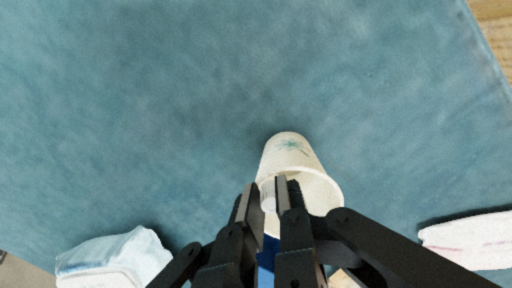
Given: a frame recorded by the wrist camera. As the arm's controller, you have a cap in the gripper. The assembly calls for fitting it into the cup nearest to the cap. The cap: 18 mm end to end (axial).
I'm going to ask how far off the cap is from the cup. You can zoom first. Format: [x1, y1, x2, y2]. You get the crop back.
[150, 0, 420, 270]
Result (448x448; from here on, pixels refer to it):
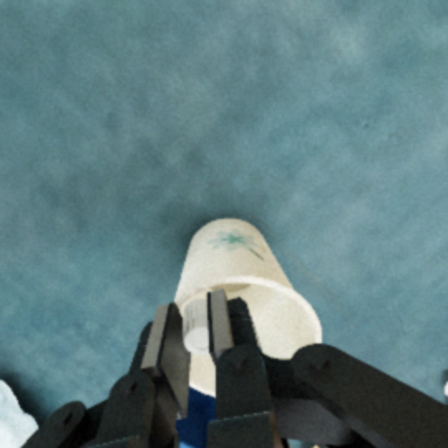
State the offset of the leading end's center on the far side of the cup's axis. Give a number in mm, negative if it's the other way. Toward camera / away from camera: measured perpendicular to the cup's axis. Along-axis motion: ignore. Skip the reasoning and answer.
-22
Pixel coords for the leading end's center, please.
(200, 312)
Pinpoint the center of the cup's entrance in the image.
(238, 345)
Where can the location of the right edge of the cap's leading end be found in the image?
(218, 311)
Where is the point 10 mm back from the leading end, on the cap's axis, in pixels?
(201, 328)
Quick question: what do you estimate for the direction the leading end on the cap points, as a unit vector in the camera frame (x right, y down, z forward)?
[0.04, -0.41, 0.91]
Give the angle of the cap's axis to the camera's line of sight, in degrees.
38
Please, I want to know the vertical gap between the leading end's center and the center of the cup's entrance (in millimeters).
3
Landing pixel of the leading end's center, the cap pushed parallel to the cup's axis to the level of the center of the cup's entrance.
(200, 308)
